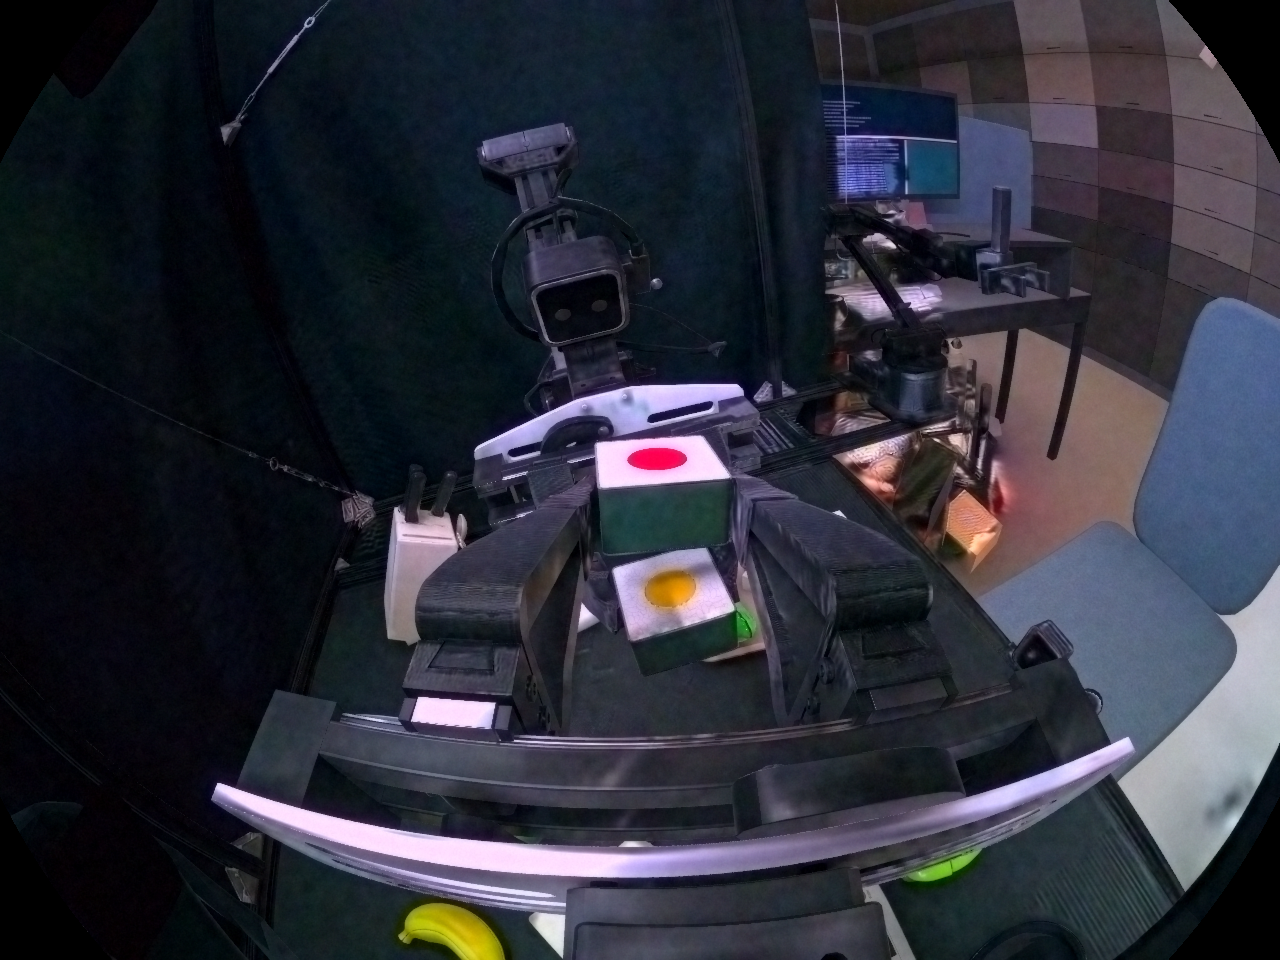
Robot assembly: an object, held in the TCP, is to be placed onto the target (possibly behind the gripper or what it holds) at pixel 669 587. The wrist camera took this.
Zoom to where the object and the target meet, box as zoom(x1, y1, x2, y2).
zoom(540, 430, 860, 750)
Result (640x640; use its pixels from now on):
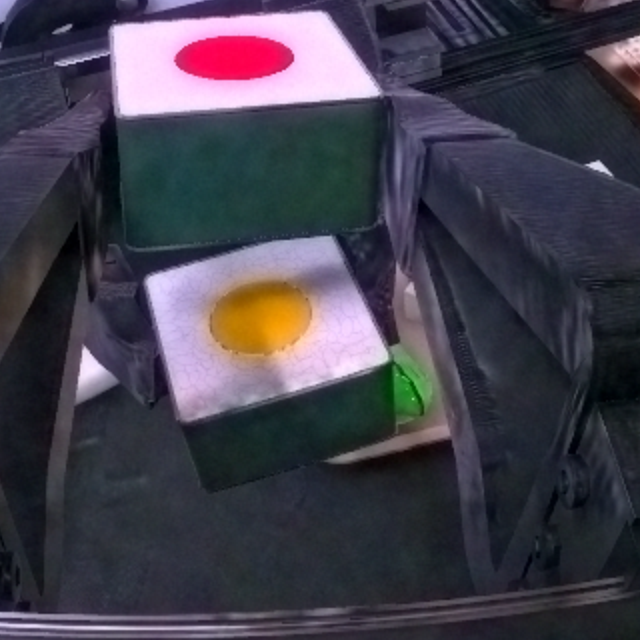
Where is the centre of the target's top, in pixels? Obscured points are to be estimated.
[259, 315]
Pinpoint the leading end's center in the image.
[237, 182]
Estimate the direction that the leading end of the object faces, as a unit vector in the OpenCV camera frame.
[0.03, 0.91, 0.41]
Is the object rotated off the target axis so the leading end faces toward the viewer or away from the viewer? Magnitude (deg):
9° toward
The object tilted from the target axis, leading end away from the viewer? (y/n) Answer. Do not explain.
no
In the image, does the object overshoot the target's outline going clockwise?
Yes.
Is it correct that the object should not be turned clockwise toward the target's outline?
Yes
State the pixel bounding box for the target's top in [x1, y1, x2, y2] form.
[138, 220, 398, 426]
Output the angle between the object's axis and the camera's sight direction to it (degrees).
61
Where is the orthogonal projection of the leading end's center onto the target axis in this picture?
[236, 197]
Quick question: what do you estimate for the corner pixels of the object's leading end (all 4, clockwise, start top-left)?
[116, 140], [324, 123], [381, 232], [126, 256]
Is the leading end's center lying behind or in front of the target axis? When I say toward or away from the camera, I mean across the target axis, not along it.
behind
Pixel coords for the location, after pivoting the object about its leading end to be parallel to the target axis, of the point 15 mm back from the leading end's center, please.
[222, 106]
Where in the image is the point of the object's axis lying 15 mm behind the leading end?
[235, 97]
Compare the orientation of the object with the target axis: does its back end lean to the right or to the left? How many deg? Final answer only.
9° right
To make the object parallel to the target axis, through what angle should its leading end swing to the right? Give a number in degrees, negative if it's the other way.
+9
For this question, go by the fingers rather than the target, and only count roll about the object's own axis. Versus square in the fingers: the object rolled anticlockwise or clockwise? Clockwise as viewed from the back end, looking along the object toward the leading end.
anticlockwise
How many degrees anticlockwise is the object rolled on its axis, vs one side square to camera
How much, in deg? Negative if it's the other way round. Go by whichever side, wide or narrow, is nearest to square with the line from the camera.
+8
